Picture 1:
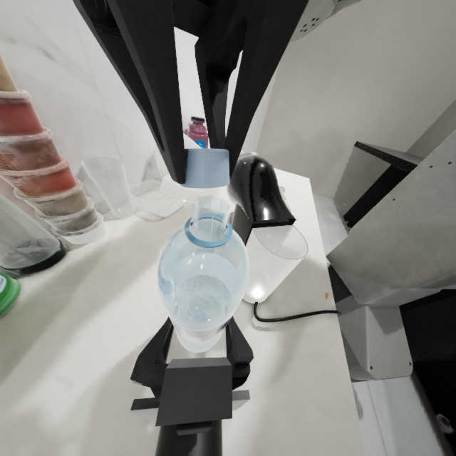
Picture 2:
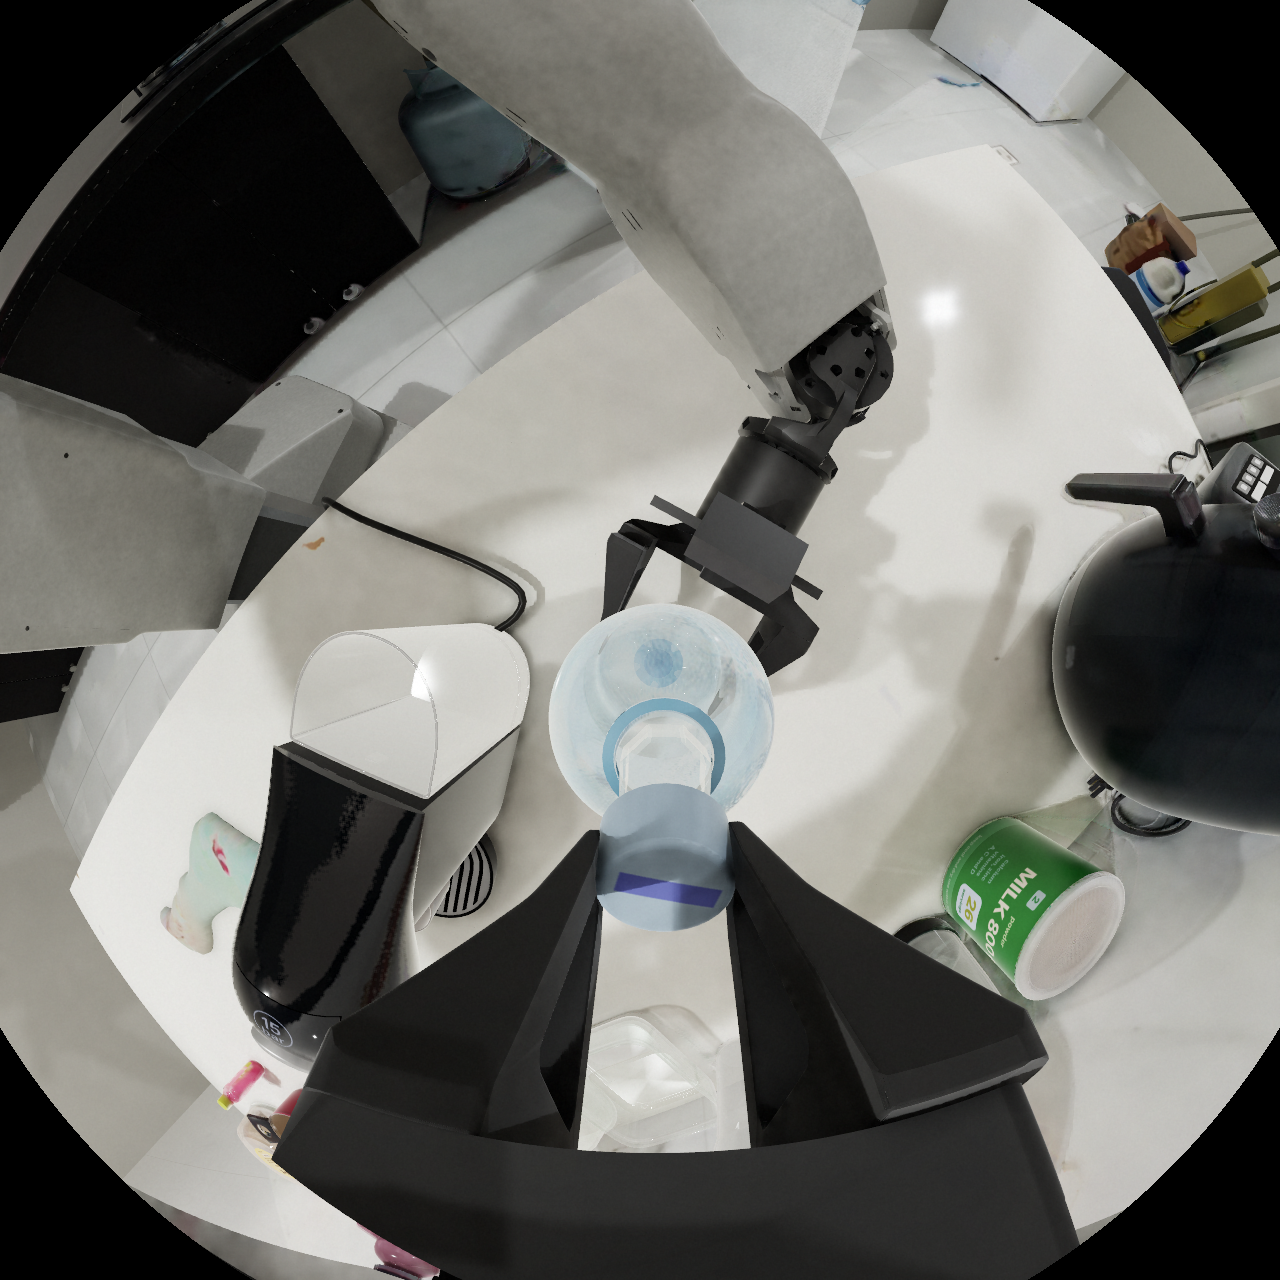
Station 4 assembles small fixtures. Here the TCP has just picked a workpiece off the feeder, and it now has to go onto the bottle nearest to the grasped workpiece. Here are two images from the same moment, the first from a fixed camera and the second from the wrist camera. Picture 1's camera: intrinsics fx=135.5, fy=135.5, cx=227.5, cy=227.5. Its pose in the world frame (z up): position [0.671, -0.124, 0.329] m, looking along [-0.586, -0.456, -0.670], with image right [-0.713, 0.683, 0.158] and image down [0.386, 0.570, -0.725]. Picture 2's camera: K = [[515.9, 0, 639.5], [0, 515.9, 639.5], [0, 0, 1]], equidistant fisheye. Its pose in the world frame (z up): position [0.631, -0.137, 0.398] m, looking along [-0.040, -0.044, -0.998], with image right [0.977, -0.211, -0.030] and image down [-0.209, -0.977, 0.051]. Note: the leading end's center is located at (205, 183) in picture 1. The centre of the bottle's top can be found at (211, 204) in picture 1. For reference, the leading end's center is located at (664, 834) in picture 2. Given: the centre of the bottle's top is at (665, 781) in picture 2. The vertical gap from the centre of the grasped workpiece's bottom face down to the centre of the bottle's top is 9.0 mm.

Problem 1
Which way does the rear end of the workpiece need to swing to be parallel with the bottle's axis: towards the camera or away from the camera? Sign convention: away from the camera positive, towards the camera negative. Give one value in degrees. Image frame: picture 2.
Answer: -17

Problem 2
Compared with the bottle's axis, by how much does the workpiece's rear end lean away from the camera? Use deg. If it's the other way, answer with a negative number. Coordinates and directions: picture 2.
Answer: 17

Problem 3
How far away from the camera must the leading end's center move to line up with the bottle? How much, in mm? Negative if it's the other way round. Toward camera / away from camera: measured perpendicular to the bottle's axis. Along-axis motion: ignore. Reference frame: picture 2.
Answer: -9.6

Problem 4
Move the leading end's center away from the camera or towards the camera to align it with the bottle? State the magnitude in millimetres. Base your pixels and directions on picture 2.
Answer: Towards, 9.6 mm
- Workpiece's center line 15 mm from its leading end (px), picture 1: (203, 154)
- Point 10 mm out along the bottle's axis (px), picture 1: (212, 189)
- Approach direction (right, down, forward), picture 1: [-0.16, 0.73, 0.67]
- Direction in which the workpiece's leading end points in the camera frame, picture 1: [0.00, 0.88, 0.47]
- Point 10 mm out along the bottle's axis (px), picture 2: (666, 796)
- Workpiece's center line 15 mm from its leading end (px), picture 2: (665, 884)
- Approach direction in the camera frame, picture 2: [0.03, -0.05, 1.00]
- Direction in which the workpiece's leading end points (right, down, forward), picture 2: [0.03, -0.35, 0.94]
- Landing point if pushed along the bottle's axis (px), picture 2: (664, 819)
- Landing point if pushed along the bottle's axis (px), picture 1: (204, 196)
